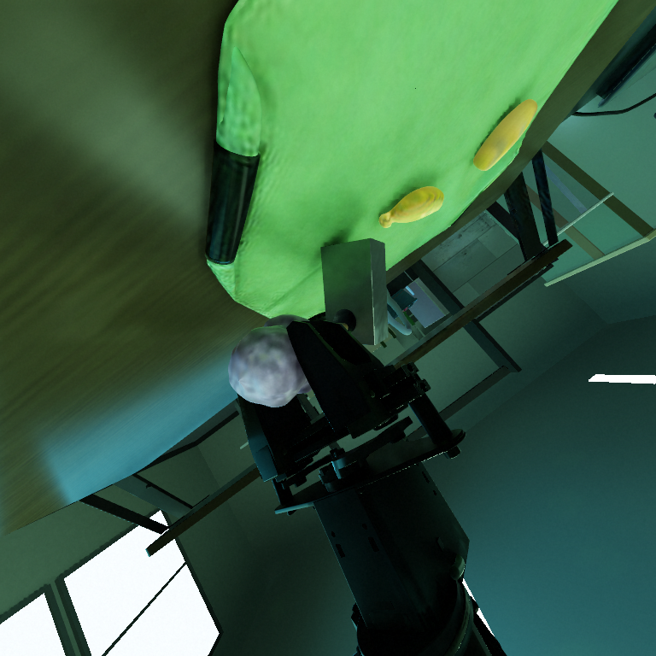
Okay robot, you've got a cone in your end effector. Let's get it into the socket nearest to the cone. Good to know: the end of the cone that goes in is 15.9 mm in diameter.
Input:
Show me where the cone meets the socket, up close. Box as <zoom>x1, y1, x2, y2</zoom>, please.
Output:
<zoom>310, 270, 410, 370</zoom>
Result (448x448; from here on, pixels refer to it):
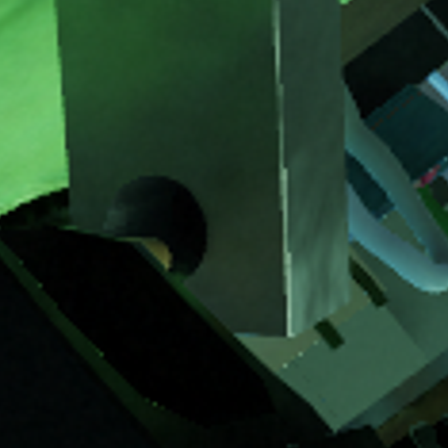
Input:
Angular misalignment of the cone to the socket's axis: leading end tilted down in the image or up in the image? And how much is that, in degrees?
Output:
Up, 3°
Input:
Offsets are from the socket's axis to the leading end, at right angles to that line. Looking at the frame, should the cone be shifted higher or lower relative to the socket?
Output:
Higher
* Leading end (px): (158, 254)
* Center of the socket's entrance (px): (154, 232)
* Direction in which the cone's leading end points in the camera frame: [0.51, -0.23, 0.83]
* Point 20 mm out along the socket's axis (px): (89, 252)
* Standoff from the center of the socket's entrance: 1 mm
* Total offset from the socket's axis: 4 mm
